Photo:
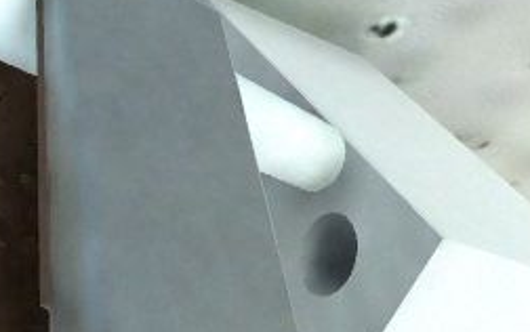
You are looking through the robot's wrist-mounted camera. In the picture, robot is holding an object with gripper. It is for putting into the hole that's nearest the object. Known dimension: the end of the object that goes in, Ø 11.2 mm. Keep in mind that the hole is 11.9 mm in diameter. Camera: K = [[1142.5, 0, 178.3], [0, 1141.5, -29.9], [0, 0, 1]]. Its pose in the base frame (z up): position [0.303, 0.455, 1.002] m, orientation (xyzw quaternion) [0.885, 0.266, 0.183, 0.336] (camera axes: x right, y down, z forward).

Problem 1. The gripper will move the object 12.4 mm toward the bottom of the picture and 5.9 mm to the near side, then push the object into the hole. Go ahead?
No. Swing the object's rear end 4 degrees toward the bottom of the picture, pivoting on its leading end. Then make that move, and guide it straight in.
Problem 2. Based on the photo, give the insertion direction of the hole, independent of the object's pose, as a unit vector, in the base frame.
[1.00, 0.00, 0.00]
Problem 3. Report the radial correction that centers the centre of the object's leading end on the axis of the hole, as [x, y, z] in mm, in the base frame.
[0.0, -4.6, 13.0]
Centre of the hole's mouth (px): (327, 253)
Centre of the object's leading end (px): (325, 161)
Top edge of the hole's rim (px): (339, 212)
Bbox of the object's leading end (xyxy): [301, 129, 350, 193]
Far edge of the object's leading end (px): (304, 155)
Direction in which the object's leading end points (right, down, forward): [0.76, 0.42, 0.50]
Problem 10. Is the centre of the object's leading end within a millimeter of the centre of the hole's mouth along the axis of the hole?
Yes
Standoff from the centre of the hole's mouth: 0.3 mm
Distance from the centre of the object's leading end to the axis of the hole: 13.8 mm
